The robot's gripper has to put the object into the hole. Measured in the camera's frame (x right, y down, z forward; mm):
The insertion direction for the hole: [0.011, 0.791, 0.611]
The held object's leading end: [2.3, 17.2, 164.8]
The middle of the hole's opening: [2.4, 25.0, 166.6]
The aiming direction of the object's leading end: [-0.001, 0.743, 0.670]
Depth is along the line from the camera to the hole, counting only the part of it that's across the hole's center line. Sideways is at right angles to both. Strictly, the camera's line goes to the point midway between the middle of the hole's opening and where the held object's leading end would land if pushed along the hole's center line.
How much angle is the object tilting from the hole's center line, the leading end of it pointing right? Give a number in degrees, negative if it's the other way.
-1
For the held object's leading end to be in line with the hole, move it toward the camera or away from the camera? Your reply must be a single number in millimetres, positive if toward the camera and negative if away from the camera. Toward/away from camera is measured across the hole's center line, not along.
+3
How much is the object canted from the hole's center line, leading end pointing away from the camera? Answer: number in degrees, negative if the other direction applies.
+4
